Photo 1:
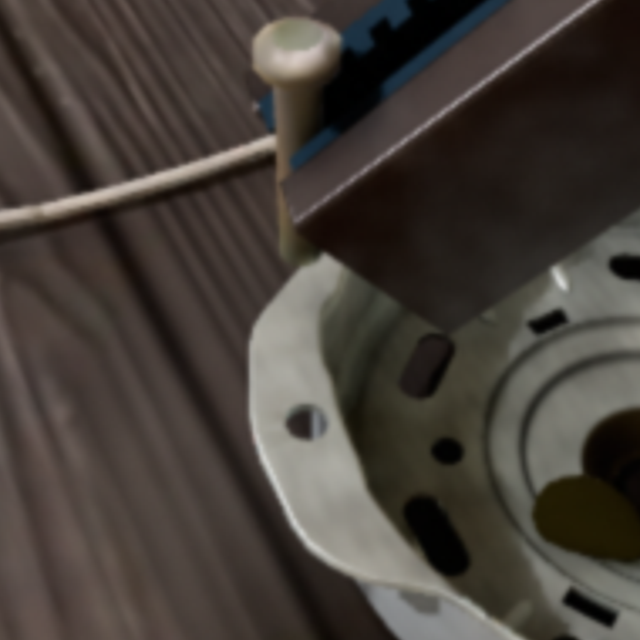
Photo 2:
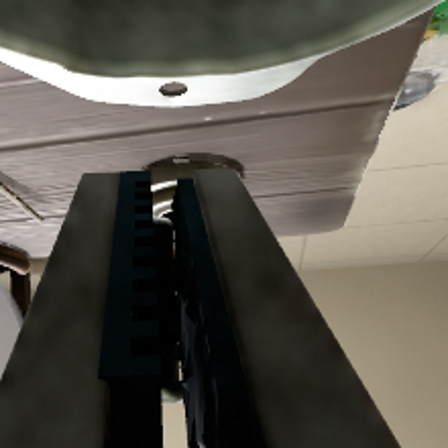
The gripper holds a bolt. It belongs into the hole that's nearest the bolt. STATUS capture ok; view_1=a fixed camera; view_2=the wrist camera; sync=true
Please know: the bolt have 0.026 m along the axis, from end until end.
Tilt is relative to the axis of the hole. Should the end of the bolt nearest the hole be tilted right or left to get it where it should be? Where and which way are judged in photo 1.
left
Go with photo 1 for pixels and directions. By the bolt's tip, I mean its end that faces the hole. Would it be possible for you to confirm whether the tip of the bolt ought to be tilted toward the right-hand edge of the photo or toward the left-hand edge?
It ought to be tilted toward the left-hand edge.
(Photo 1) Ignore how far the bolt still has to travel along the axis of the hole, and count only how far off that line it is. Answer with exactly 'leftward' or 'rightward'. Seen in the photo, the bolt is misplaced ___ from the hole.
leftward
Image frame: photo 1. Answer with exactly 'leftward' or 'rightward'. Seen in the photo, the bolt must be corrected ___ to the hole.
rightward
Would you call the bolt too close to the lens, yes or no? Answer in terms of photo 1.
No
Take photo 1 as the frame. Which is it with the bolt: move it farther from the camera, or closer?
Move it closer to the camera, 2.8 mm.
